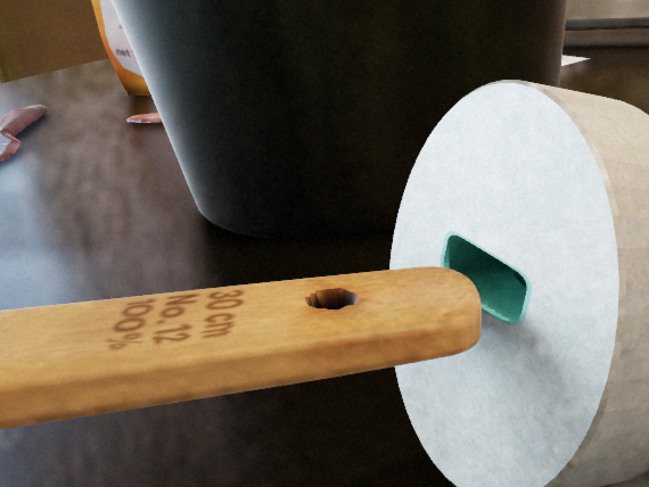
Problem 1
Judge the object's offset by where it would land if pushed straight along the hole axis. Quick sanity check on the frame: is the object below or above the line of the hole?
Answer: Below

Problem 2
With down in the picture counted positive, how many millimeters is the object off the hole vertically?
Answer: 3.8 mm

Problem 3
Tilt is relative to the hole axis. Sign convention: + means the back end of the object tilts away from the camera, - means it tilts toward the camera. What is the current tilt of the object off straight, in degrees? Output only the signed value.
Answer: +18

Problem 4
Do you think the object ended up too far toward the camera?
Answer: Yes

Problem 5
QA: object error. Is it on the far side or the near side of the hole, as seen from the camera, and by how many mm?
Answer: Near side, 0.9 mm

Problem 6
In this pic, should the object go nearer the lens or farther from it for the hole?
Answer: Farther

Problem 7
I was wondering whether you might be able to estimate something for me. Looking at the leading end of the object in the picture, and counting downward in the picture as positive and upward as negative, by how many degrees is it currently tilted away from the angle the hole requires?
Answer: -6°

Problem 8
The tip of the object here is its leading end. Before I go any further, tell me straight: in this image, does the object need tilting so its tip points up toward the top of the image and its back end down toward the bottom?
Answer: No

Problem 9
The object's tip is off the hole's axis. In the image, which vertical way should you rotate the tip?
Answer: Down
